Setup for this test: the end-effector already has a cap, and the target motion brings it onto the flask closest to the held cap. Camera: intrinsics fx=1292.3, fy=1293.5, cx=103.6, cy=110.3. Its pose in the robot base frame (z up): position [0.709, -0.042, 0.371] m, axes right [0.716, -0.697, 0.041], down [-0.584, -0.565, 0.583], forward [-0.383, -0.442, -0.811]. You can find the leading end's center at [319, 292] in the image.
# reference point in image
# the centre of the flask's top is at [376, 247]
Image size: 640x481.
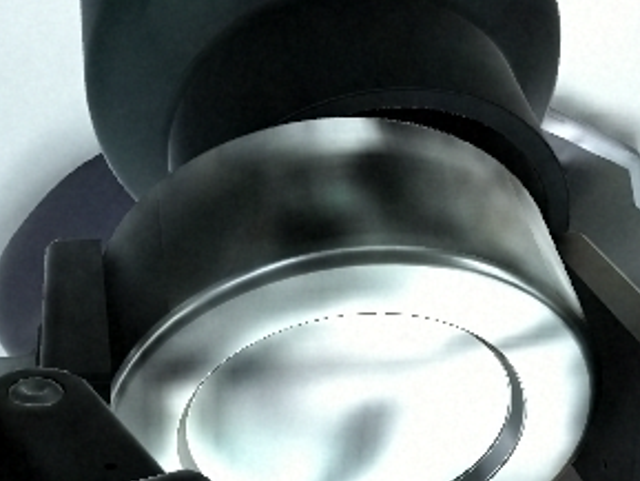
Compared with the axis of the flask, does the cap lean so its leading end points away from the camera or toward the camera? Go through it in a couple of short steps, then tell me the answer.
If it were straight, the cap would be seen about 45° from end-on
It's seen about 47° from end-on
Its tail end leans 47 - 45 = 2° away from the camera, so its leading end points toward the camera
So: Toward
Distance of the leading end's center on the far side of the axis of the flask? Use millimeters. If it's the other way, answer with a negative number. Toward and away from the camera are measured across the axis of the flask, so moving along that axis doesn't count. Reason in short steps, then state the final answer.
Leading end at [319, 292], flask at [376, 247]
Gap along the axis ≈ 3.1 mm
Pushed straight on, it lands at [314, 275]
Its miss has a component of 11.6 px away from the camera
Scale that way ≈ 5.77 px/mm
Offset = 11.6 / 5.77 = 2.0 mm
So: 2.0
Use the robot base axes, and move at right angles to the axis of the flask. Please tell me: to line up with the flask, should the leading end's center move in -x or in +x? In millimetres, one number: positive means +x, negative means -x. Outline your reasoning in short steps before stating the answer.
Move right ≈ 8.3 mm, along [0.89, -0.45, 0.00]
Move away from the camera ≈ -2.0 mm, along [-0.45, -0.89, 0.00]
x: 8.3 × 0.89 + -2.0 × -0.45 = 8.3 mm
So: 8.3
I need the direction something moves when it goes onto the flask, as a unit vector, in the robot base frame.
[0.00, 0.00, -1.00]
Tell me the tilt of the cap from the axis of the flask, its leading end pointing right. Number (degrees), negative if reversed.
1
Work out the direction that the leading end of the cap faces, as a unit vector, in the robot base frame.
[0.03, 0.02, -1.00]
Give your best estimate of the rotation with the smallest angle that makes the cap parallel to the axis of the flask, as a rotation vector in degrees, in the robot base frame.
[-1, 2, 0]
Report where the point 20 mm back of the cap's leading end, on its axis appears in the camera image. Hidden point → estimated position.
[347, 420]
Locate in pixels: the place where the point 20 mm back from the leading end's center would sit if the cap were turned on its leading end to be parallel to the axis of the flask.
[350, 416]
